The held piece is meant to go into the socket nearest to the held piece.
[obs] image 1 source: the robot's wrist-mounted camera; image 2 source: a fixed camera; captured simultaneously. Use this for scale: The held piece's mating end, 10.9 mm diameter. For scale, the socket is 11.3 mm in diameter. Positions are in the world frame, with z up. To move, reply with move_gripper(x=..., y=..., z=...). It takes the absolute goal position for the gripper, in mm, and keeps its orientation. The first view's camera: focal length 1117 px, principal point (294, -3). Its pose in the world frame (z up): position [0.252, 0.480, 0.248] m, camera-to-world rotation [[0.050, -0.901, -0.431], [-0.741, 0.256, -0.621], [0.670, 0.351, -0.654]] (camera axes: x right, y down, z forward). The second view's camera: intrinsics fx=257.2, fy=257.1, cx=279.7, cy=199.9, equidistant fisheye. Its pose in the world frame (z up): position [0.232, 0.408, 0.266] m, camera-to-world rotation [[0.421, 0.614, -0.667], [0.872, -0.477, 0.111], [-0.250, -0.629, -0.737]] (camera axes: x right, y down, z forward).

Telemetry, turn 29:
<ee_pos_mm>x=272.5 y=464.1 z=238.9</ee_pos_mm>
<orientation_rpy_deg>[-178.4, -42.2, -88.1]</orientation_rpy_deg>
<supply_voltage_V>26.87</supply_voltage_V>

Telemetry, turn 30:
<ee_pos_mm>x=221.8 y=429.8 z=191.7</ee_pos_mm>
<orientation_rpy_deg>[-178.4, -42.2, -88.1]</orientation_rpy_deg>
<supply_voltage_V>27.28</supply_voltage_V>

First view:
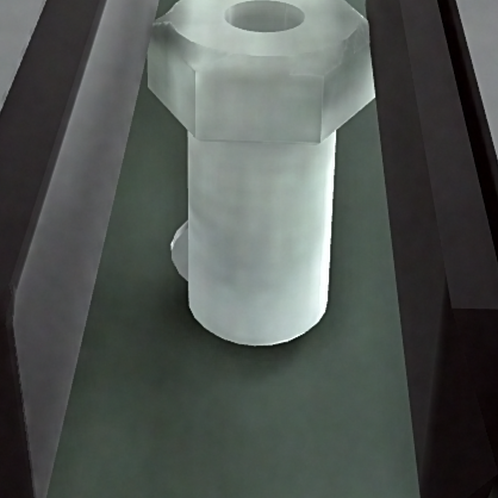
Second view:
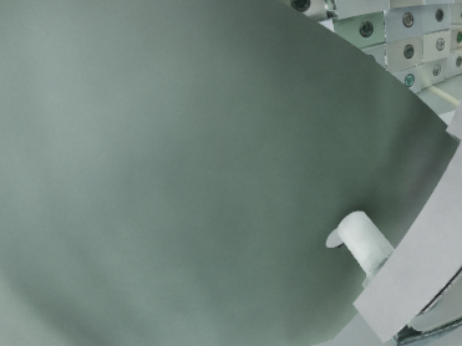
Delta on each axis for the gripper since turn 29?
x=-50.7 y=-34.3 z=-47.2
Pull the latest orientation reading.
[-178.4, -42.2, -88.1]
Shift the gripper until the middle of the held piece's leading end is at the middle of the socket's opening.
move_gripper(x=220.5, y=425.9, z=184.4)
